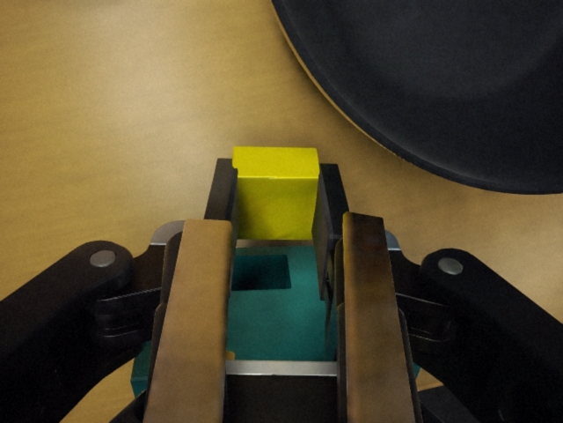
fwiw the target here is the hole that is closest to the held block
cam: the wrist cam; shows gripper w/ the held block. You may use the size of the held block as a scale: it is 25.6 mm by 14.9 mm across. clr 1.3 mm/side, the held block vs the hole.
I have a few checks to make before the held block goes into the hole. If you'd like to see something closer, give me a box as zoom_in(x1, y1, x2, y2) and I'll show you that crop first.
zoom_in(150, 110, 380, 340)
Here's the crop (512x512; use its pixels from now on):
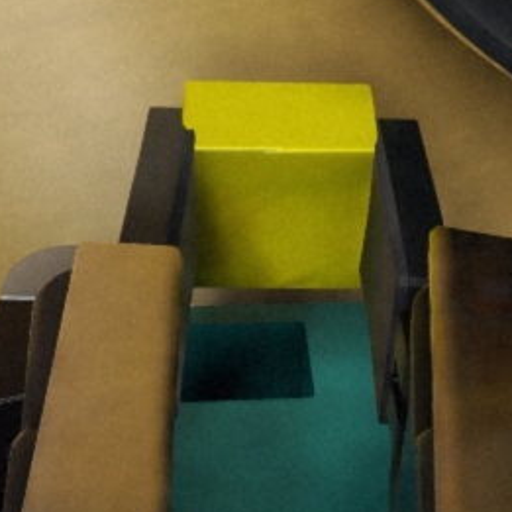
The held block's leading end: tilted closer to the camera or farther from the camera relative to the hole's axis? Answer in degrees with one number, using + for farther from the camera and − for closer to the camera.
+4.4
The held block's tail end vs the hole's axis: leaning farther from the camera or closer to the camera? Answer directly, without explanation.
Closer
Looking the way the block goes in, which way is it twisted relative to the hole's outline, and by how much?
Clockwise, 2.9°
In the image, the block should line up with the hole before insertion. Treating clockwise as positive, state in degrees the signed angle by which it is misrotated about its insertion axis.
+2.9°
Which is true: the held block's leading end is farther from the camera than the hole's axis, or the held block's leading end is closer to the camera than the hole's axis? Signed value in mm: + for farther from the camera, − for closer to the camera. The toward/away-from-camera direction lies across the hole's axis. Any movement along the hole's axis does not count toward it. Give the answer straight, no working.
-3.5
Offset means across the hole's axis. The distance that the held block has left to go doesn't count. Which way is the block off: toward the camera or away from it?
Toward the camera, 3.5 mm.
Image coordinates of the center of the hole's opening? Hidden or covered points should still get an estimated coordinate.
(225, 360)
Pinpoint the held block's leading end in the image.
(272, 253)
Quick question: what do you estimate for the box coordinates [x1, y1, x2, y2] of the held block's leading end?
[183, 217, 361, 291]
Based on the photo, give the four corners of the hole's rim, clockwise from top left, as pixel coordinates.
(140, 326), (304, 321), (315, 397), (138, 404)
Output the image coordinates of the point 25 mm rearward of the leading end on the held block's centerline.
(279, 120)
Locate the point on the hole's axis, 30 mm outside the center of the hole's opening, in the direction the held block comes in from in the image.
(226, 220)
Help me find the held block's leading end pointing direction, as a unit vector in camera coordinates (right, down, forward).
[-0.05, 0.72, 0.69]
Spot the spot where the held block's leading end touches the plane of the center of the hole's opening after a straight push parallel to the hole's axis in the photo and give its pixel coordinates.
(267, 377)
